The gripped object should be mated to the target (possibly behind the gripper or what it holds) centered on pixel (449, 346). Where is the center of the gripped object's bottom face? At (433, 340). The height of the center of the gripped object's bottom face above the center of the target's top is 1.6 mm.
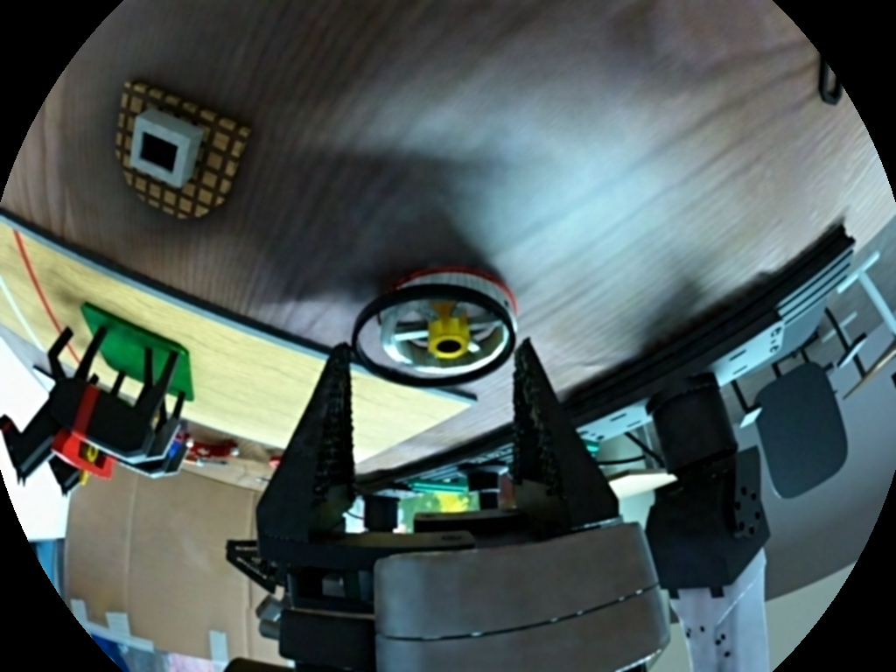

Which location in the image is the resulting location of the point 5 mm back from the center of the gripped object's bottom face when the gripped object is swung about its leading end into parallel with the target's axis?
(433, 350)

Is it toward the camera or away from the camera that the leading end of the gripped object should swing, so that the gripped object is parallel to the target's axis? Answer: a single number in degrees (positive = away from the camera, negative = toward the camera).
0.0

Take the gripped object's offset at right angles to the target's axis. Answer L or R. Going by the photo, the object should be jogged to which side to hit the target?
R

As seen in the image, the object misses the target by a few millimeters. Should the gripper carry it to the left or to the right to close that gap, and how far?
To the right, 7.0 mm

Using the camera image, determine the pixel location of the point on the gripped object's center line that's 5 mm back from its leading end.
(433, 350)

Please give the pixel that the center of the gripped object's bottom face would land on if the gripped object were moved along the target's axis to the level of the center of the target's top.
(433, 337)

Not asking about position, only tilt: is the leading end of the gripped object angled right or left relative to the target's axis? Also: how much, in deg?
Left, 0.5°

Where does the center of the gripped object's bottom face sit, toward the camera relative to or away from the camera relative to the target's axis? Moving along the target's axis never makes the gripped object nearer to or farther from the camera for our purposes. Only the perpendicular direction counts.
Toward

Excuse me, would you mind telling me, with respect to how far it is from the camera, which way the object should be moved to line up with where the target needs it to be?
Farther from the camera
